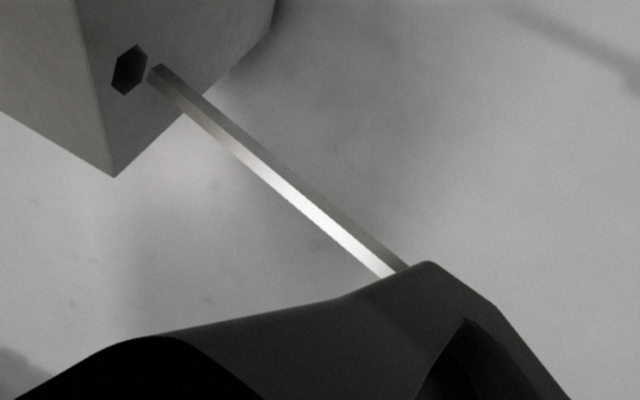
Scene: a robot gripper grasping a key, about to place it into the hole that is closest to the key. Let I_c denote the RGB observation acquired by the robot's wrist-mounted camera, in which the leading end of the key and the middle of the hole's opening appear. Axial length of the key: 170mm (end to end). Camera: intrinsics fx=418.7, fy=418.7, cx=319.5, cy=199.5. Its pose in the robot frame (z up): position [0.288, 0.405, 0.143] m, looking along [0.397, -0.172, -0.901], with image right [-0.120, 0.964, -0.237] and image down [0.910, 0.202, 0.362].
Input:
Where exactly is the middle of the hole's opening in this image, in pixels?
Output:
(130, 70)
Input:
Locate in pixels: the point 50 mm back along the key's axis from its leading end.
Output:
(362, 245)
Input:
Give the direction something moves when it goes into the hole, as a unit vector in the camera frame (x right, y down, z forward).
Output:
[-0.86, -0.51, 0.02]
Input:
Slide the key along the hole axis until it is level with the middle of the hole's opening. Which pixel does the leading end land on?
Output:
(130, 59)
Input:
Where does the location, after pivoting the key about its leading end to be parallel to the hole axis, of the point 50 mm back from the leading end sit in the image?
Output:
(386, 208)
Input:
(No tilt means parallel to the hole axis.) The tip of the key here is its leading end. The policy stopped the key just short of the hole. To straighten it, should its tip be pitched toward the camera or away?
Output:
Its tip should be pitched toward the camera.
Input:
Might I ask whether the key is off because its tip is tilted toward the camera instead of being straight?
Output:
No
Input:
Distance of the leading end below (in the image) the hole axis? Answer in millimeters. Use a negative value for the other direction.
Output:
-1.9
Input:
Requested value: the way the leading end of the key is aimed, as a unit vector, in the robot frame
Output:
[-0.41, -0.89, -0.21]
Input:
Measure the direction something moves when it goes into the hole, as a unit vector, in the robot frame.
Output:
[-0.35, -0.94, 0.00]
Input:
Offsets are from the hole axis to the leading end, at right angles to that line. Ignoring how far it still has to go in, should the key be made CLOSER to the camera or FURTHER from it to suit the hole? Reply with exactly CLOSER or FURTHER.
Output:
FURTHER
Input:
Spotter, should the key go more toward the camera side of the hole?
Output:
No
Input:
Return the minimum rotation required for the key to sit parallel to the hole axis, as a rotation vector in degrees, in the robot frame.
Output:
[-11, 4, 4]
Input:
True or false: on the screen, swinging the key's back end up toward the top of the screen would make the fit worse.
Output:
False
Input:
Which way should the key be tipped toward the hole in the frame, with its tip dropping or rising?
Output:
dropping
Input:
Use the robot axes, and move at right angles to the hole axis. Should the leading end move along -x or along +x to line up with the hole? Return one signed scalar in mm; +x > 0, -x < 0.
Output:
+2.3
